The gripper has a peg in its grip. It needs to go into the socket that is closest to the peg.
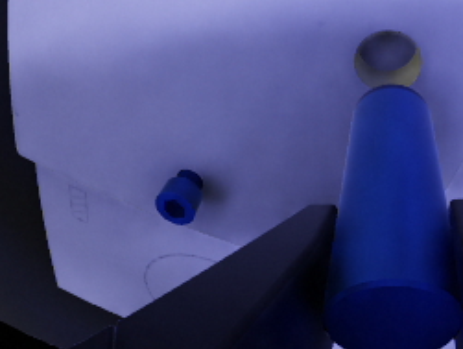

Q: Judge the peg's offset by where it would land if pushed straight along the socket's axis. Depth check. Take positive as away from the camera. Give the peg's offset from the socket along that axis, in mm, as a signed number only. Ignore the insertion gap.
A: +2
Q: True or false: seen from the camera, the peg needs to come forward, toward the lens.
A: True
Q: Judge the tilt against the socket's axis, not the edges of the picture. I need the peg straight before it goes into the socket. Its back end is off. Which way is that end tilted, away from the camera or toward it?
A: Toward the camera.
